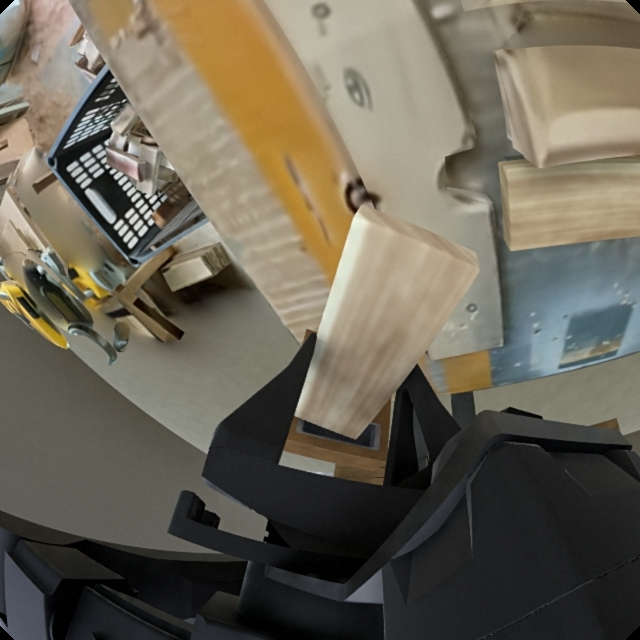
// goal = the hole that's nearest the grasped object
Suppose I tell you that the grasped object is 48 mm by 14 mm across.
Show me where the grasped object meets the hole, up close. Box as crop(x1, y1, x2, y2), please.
crop(180, 190, 520, 530)
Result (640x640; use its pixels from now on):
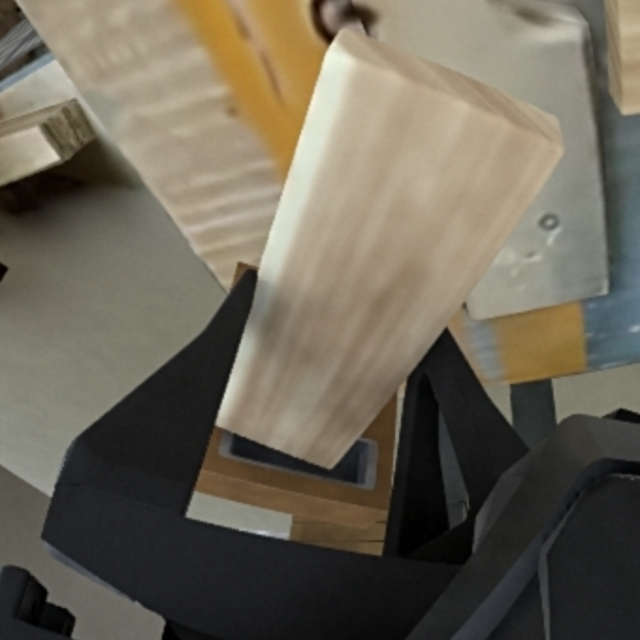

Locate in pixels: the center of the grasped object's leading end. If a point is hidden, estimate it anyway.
x=276, y=433

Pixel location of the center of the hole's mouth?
x=301, y=449

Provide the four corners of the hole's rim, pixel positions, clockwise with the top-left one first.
x=238, y=411, x=369, y=442, x=364, y=485, x=228, y=454

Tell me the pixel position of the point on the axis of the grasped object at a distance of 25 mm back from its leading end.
x=293, y=402

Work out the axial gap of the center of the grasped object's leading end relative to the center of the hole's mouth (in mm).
1.2

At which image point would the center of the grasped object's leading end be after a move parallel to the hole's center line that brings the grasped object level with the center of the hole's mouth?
x=275, y=434

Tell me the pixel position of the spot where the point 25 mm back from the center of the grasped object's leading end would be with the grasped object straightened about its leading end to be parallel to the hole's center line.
x=293, y=404

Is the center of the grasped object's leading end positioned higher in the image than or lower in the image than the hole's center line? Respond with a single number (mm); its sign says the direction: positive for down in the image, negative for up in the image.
-5.3

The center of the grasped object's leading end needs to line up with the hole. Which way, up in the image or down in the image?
down

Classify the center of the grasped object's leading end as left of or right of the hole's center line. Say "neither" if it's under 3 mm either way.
left

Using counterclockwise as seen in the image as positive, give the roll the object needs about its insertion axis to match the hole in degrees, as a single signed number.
9

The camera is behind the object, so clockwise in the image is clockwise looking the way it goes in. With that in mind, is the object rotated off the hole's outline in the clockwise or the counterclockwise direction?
It's rotated off in the clockwise direction.

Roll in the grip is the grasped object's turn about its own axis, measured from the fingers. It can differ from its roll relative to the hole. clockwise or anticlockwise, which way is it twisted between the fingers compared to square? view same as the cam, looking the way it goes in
clockwise

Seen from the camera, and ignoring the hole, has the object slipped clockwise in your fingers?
Yes

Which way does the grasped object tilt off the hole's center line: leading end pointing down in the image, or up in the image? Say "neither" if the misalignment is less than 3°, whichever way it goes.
neither

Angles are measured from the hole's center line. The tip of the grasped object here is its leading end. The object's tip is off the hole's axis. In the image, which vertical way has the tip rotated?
Down
